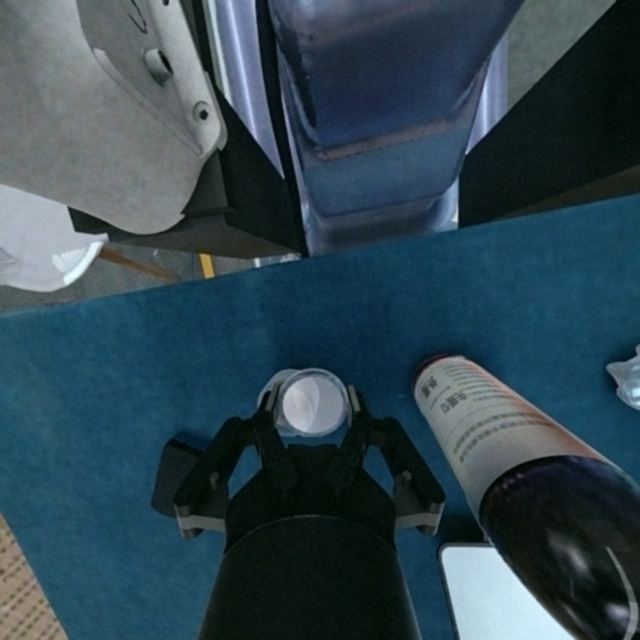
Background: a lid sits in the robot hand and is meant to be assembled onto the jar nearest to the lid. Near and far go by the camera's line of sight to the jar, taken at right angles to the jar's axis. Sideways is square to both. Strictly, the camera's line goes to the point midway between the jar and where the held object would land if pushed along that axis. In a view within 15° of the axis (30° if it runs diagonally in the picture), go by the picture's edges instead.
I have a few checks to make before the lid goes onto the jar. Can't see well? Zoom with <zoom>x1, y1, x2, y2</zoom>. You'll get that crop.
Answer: <zoom>200, 270, 420, 490</zoom>
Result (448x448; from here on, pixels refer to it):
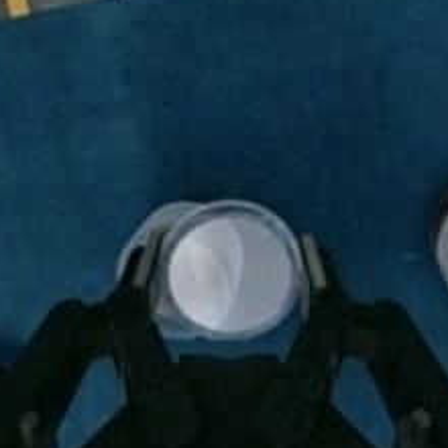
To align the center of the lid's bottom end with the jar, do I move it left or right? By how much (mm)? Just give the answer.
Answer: Left, 21.0 mm
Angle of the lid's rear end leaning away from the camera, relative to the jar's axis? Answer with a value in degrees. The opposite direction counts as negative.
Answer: -7
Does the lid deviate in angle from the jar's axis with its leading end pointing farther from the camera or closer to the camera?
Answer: Farther
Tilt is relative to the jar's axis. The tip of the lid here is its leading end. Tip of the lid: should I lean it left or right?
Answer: Right.
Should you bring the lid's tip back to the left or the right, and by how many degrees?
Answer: The right, 7°
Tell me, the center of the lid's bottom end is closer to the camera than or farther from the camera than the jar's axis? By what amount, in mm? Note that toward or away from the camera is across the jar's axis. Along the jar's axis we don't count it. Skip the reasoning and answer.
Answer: Closer, 29.8 mm
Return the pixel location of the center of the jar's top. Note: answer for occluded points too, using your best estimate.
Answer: (172, 289)
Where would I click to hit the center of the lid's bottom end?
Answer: (230, 267)
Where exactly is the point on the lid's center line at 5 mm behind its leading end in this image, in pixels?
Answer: (230, 273)
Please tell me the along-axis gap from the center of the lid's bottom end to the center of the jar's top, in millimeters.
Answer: 9.7 mm
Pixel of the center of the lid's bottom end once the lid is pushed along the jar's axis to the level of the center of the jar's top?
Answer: (233, 255)
